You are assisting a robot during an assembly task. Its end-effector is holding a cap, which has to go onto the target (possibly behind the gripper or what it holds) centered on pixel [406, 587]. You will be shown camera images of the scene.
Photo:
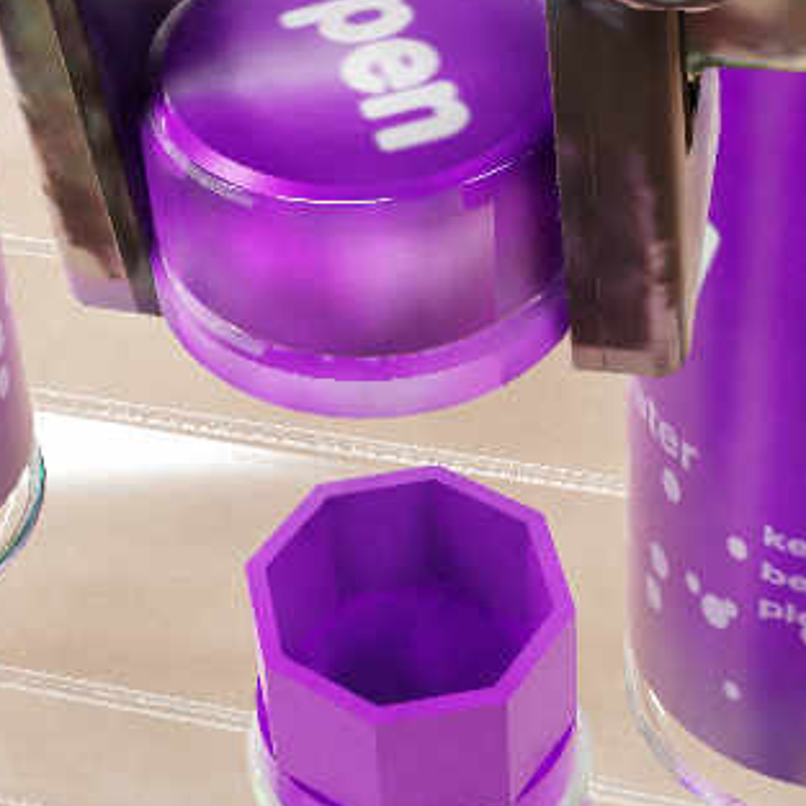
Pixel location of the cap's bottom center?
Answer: (372, 254)

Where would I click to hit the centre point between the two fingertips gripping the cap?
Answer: (394, 218)

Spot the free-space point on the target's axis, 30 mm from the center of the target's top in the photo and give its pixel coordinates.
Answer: (385, 281)

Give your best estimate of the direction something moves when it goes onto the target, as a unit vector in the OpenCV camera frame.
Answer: [0.10, 0.79, 0.60]

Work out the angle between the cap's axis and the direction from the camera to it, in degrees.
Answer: 46

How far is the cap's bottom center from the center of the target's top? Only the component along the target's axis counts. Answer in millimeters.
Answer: 28.2 mm

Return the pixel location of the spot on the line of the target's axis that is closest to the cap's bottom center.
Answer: (386, 302)

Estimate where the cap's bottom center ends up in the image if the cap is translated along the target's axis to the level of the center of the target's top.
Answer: (393, 537)

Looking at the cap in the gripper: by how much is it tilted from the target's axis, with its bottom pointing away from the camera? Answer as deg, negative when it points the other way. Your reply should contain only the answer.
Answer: 2

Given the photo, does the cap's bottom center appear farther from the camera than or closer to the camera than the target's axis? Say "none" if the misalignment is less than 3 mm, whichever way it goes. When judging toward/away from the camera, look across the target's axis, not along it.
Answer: Farther

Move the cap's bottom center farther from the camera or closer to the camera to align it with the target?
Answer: Closer

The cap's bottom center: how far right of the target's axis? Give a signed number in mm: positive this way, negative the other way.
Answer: -0.7

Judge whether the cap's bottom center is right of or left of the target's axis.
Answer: Left

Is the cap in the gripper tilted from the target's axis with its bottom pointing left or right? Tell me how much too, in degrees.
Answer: 0 degrees
